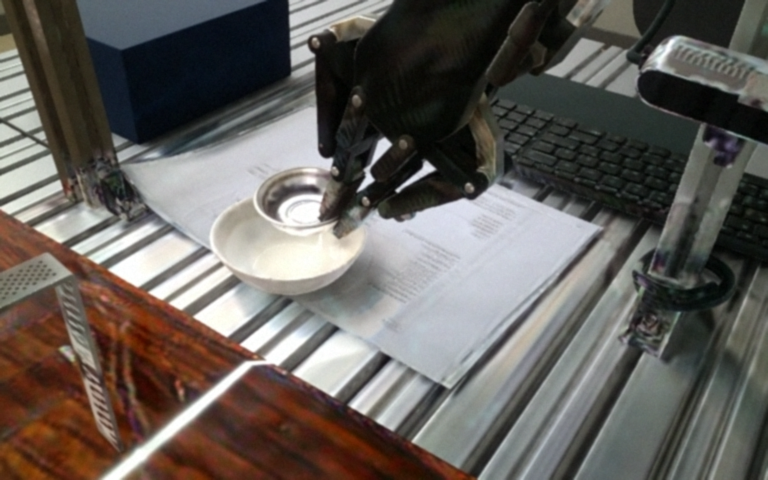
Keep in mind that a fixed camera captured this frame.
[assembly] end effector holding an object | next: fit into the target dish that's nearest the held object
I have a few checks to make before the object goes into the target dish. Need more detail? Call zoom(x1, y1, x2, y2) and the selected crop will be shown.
zoom(140, 80, 470, 410)
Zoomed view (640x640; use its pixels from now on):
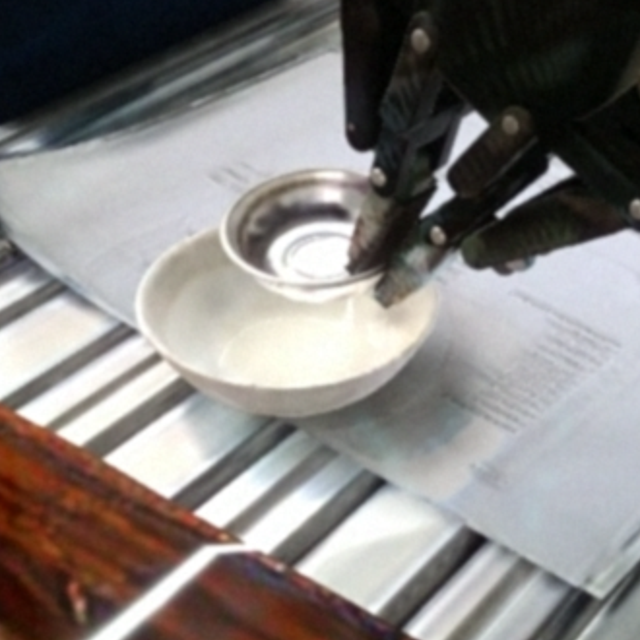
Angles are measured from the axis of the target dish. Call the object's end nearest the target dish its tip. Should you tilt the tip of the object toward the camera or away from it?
toward
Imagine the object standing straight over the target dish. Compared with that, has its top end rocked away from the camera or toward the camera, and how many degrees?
Toward the camera, 4 degrees.
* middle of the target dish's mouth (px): (288, 295)
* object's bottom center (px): (324, 259)
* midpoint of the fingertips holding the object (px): (382, 275)
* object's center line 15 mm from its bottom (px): (321, 223)
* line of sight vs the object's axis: 52°
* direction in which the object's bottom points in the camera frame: [0.00, 0.76, 0.65]
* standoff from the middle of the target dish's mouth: 1.4 cm
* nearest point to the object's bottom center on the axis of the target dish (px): (287, 259)
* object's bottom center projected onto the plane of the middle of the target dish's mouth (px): (325, 295)
